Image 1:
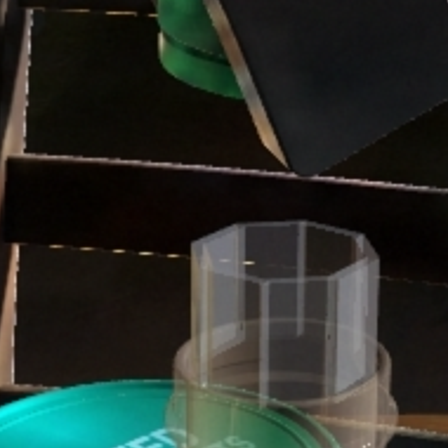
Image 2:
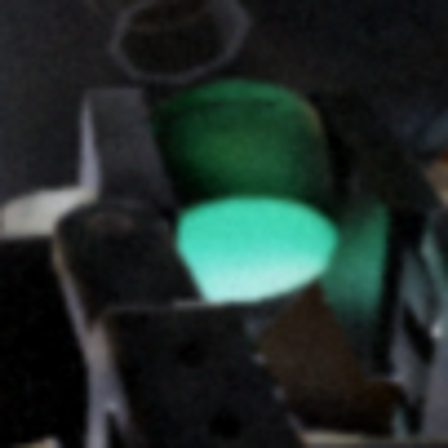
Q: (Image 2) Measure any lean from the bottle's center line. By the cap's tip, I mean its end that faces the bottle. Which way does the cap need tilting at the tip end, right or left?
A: Left

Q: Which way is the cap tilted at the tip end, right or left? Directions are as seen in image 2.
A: Right

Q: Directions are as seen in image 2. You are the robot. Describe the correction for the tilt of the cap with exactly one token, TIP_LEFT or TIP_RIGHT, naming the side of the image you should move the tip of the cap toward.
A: TIP_LEFT

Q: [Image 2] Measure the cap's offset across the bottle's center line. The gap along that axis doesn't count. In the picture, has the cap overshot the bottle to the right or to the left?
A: It has overshot to the right.

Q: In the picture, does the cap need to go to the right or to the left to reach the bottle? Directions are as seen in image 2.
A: It needs to go to the left.
